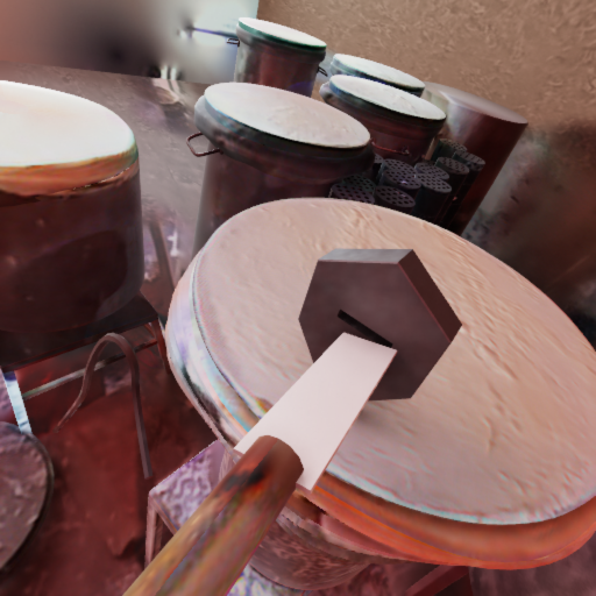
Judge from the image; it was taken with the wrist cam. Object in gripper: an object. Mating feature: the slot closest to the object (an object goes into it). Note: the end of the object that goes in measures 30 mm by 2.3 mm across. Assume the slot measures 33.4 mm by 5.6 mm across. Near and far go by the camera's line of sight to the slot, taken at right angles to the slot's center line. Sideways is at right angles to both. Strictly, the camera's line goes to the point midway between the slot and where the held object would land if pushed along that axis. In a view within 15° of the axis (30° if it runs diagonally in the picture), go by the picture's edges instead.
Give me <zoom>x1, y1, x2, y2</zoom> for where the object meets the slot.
<zoom>200, 260, 460, 520</zoom>
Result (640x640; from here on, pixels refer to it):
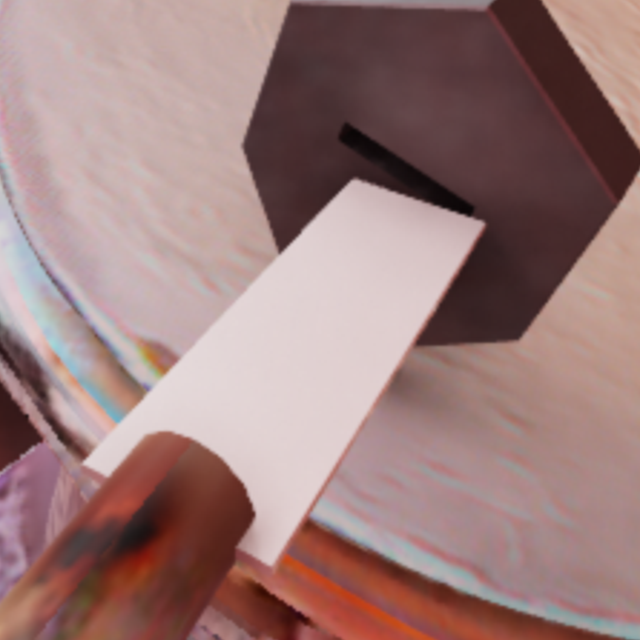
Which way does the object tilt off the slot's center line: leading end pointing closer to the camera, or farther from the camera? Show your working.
If it were straight, the object would be seen about 42° from end-on
It's seen about 35° from end-on
Its tail end leans 42 - 35 = 7° closer to the camera, so its leading end points farther from the camera
Answer: farther
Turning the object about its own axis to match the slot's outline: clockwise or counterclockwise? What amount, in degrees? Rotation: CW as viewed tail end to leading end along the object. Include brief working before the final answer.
Across its leading end, its midline runs from (352, 181) to (485, 226)
Matched to the slot, that would run from (356, 167) to (479, 241)
So it's rolled about 15° counterclockwise
Answer: 15 degrees clockwise
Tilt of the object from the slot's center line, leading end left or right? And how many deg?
3 degrees left
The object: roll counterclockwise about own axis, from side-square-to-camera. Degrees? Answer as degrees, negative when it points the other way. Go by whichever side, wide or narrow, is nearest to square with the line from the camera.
22
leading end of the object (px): (416, 203)
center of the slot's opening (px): (403, 172)
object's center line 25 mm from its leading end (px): (372, 262)
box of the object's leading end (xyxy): [351, 177, 486, 231]
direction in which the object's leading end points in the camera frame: [0.49, -0.36, 0.79]
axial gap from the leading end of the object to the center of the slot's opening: 3.1 mm
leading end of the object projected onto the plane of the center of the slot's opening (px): (423, 196)
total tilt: 8 degrees
